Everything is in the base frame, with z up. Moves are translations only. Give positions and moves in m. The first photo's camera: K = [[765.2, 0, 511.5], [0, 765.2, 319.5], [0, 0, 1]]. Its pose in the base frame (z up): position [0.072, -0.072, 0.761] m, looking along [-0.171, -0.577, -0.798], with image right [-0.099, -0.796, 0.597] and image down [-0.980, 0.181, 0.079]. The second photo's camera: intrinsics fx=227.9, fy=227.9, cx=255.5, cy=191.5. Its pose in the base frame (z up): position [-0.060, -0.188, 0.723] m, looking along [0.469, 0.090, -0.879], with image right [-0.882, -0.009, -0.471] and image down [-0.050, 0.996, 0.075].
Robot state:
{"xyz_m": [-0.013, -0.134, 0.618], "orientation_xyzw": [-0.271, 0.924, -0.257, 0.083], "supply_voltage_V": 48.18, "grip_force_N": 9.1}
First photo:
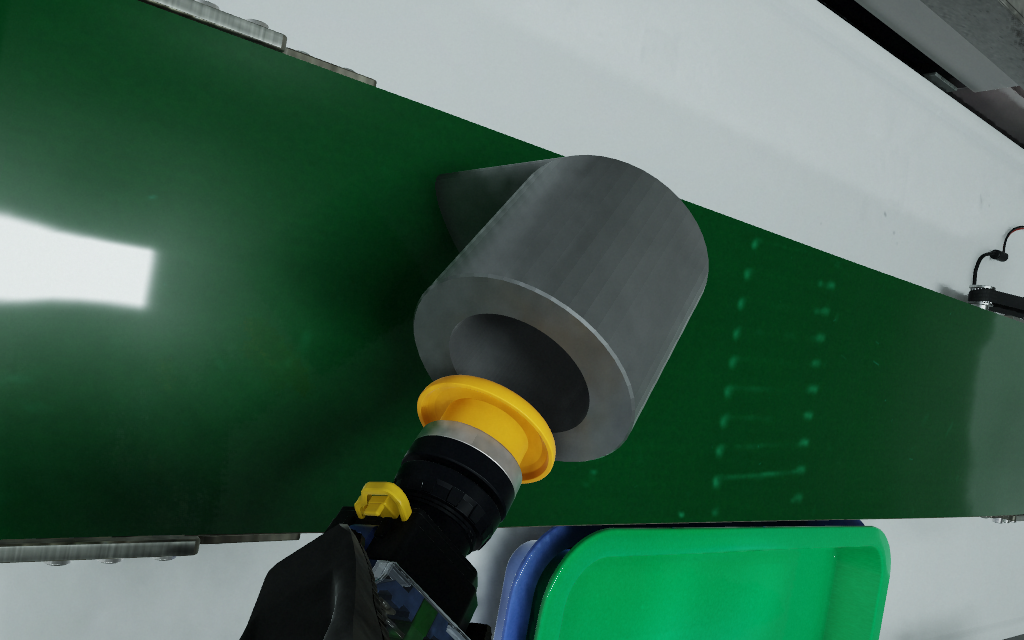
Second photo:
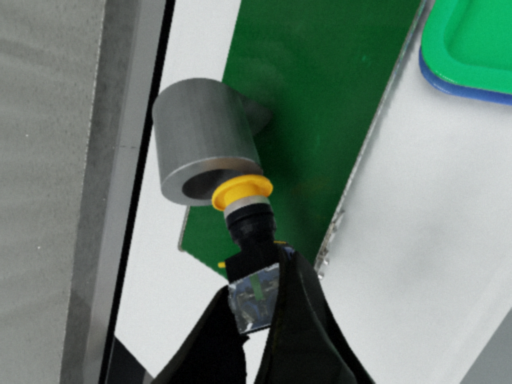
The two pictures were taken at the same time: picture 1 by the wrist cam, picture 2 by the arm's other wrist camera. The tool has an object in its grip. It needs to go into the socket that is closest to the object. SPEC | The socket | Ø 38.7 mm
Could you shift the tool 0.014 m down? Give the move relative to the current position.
[0.000, 0.000, -0.014]
